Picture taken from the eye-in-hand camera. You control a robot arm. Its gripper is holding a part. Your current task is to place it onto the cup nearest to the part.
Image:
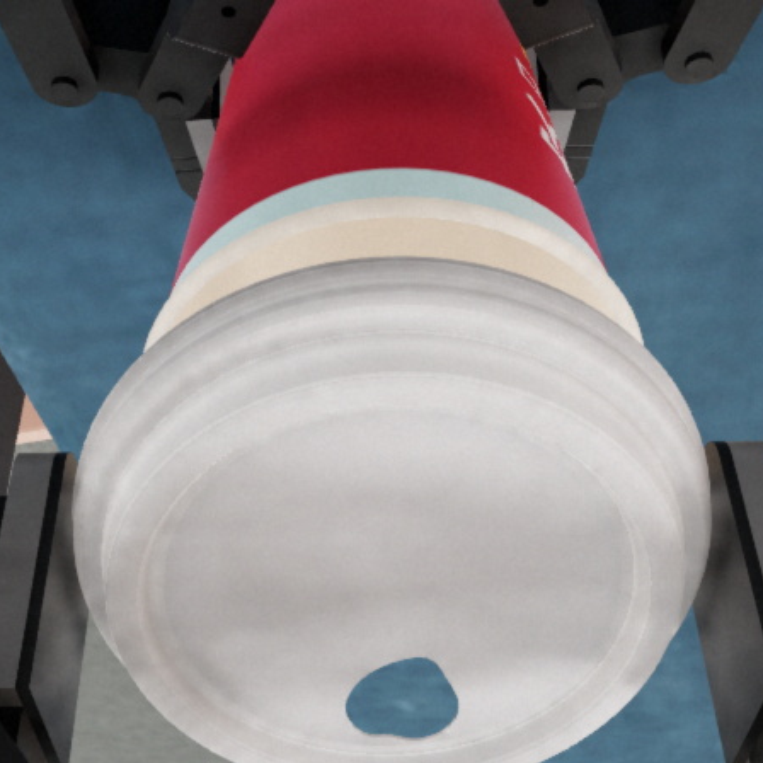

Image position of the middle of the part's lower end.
[388, 539]

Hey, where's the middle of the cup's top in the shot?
[391, 406]

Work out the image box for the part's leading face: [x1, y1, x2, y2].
[73, 258, 707, 742]

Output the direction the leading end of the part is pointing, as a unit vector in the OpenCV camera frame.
[0.01, -0.65, 0.76]

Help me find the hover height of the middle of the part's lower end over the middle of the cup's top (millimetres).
36

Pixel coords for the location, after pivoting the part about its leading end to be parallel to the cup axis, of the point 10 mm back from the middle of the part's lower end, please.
[390, 603]

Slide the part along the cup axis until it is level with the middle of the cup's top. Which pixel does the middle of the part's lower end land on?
[380, 342]

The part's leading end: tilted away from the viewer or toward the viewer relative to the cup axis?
away

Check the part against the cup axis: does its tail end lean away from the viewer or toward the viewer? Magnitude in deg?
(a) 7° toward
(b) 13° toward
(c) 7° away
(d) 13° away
b

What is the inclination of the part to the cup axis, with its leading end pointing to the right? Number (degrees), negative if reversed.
-1

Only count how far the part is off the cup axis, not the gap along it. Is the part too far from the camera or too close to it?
Too close to the camera, by 14 mm.

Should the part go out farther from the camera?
Yes
